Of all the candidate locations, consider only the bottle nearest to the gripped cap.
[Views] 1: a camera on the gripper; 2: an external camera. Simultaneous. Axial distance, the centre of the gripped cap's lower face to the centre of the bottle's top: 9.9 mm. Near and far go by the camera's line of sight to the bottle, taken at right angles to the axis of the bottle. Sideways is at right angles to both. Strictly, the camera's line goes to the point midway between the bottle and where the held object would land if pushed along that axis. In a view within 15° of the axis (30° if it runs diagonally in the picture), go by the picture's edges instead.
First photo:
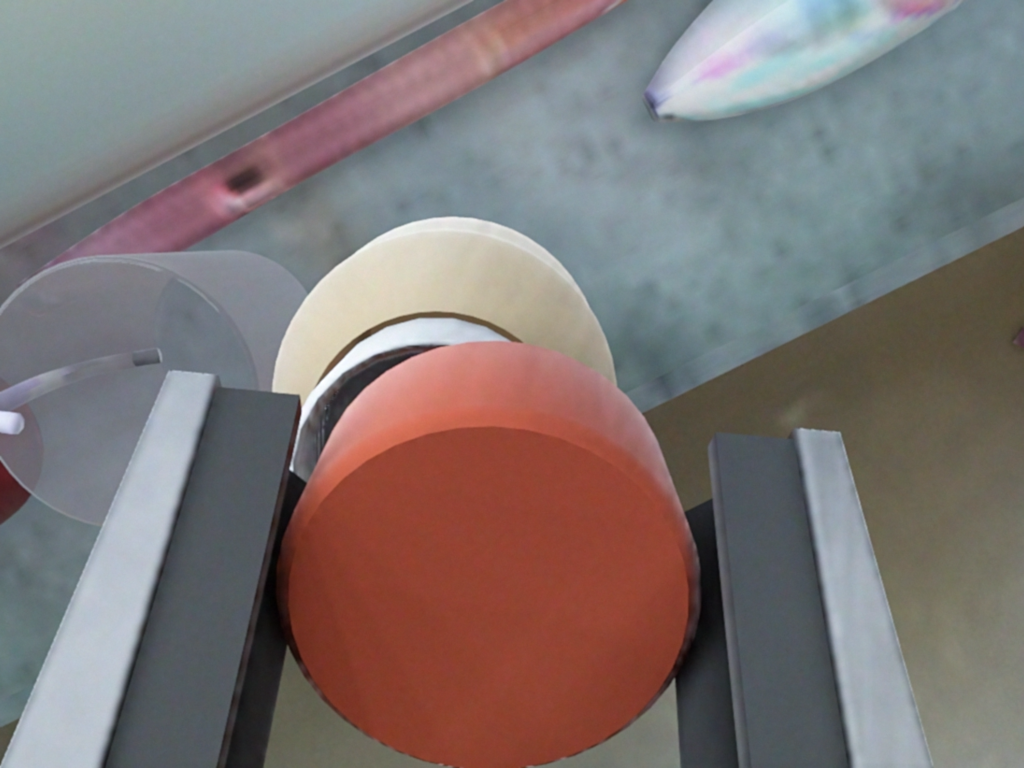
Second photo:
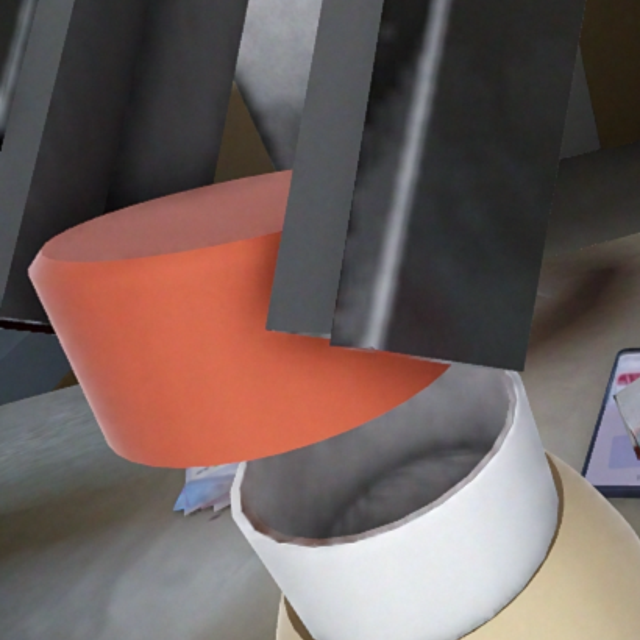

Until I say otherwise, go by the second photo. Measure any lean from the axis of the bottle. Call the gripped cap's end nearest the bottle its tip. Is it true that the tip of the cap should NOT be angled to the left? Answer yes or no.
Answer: yes

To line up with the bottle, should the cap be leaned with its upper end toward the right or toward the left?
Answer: Its upper end should be leaned toward the left.

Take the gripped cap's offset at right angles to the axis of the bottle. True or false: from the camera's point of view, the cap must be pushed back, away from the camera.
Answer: False

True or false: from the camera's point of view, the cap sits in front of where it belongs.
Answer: False

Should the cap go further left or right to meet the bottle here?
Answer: right

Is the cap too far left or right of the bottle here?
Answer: left

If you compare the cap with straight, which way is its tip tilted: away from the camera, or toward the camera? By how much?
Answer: Toward the camera, 4 degrees
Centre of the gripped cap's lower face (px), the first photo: (493, 509)
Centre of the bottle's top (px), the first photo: (430, 479)
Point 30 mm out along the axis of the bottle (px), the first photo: (411, 577)
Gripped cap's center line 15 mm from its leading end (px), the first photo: (489, 581)
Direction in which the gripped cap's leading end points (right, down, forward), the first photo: [0.00, -0.34, 0.94]
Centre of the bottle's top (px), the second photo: (382, 430)
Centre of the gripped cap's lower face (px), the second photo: (301, 363)
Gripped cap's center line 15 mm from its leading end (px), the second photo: (262, 244)
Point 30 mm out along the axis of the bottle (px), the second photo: (277, 208)
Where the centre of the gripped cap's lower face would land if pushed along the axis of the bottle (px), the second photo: (333, 425)
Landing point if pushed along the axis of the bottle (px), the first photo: (492, 482)
